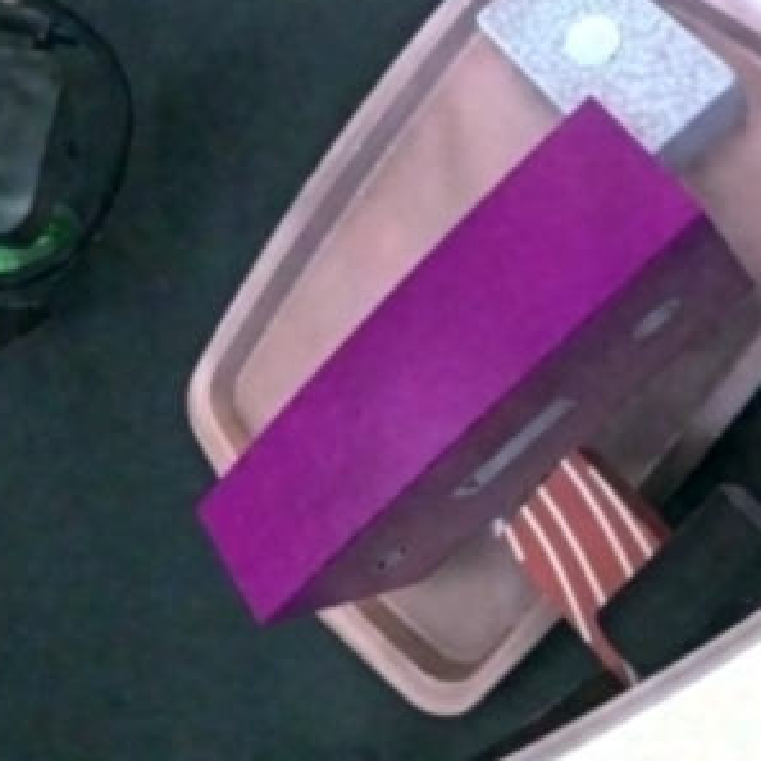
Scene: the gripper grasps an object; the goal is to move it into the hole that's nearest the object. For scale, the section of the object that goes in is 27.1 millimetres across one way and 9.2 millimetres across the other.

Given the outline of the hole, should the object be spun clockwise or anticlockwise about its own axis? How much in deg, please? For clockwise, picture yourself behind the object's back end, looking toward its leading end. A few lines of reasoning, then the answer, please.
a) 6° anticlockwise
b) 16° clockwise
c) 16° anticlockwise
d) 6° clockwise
Across its leading end, its midline runs from (507, 532) to (583, 446)
Matched to the hole, that would run from (504, 532) to (586, 446)
So it's rolled about 6° anticlockwise
So: d
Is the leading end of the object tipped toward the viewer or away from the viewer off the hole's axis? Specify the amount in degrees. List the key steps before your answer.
If it were straight, the object would be seen about 79° from end-on
It's seen about 72° from end-on
Its back end leans 79 - 72 = 7° toward the viewer, so its leading end points away from the viewer
So: 7° away
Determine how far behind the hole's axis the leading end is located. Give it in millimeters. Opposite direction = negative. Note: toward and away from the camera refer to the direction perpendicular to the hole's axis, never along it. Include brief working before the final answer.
Leading end at (544, 490), hole at (513, 449)
Gap along the axis ≈ 11.4 mm
Pushed straight in, it lands at (513, 449)
Its miss has a component of 0.5 px away from the viewer
Scale that way ≈ 1.2 px/mm
Offset = 0.5 / 1.2 = 0.4 mm
So: +0.4
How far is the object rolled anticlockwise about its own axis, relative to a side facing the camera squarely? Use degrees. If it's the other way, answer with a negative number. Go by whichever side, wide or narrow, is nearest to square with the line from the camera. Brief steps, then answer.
Across its leading end, its midline runs from (507, 532) to (583, 446)
Square to the camera, that would run from (496, 531) to (592, 449)
So it's rolled about 26° anticlockwise
So: +26
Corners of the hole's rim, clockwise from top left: (459, 489), (550, 406), (567, 408), (480, 487)
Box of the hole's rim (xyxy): [459, 406, 567, 489]
